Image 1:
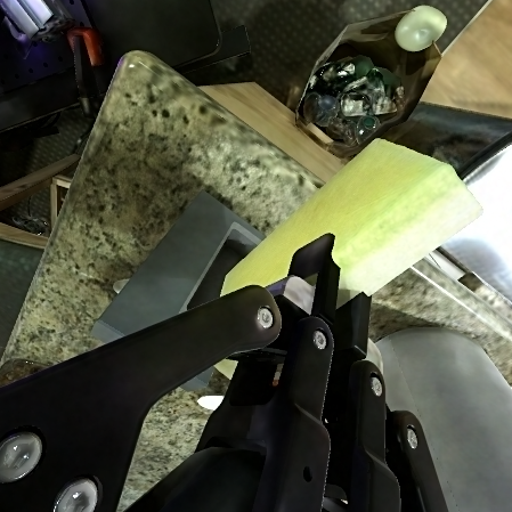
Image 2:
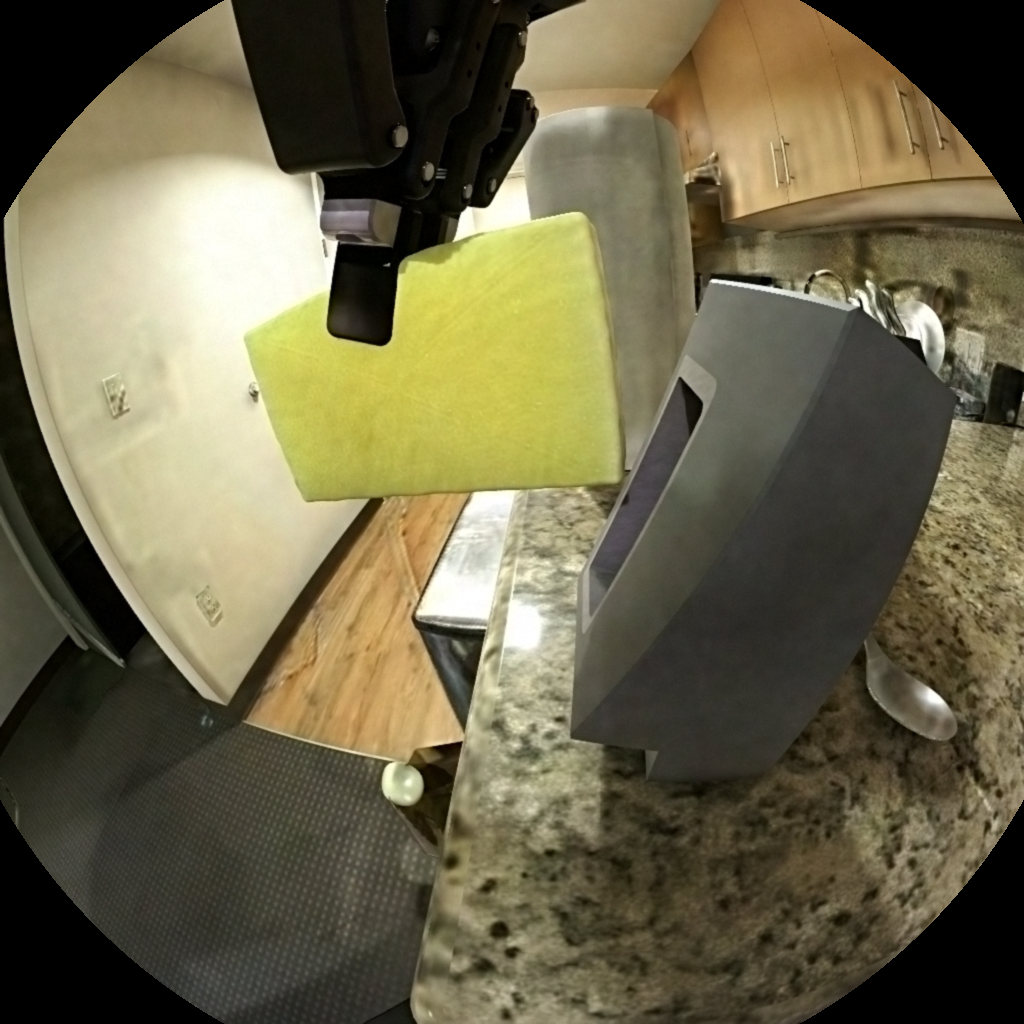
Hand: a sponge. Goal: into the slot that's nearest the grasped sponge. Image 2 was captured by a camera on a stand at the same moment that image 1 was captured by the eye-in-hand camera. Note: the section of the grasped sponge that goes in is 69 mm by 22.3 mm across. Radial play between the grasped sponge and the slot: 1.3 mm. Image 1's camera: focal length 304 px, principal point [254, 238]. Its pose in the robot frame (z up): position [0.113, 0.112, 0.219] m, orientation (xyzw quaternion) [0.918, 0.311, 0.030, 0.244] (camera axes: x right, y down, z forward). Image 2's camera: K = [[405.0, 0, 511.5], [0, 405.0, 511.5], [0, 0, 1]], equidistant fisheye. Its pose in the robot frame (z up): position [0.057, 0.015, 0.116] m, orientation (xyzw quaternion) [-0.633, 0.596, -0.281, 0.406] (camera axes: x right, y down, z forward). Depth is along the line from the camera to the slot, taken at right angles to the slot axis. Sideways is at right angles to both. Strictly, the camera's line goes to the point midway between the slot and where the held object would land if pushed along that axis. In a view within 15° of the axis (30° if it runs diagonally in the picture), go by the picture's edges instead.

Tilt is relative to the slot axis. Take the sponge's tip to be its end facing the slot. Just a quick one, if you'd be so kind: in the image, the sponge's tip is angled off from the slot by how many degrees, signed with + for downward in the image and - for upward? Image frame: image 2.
-23°
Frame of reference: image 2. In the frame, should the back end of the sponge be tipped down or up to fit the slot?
up
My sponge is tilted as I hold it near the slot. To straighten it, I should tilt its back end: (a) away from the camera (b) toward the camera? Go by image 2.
b
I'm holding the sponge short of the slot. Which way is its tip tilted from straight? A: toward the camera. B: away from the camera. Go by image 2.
A
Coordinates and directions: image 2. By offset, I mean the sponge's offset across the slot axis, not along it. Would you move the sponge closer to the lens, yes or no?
No
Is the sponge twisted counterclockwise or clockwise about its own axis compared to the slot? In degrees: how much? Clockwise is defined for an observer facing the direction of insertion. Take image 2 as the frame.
0°
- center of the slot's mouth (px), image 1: [227, 274]
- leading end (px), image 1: [229, 322]
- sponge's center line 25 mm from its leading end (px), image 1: [263, 295]
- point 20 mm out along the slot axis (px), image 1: [242, 261]
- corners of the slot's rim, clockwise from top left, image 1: [233, 227], [260, 247], [220, 332], [184, 309]
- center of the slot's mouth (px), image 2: [635, 505]
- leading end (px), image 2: [615, 348]
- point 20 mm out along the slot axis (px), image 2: [567, 484]
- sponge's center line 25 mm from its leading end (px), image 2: [520, 359]
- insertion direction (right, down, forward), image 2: [0.96, 0.29, 0.03]
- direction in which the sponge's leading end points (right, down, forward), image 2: [0.95, -0.03, -0.32]
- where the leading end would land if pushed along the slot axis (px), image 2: [684, 374]
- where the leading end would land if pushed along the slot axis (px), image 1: [214, 331]
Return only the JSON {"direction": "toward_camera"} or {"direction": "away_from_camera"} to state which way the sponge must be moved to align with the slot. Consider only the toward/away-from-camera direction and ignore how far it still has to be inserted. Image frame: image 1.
{"direction": "away_from_camera"}
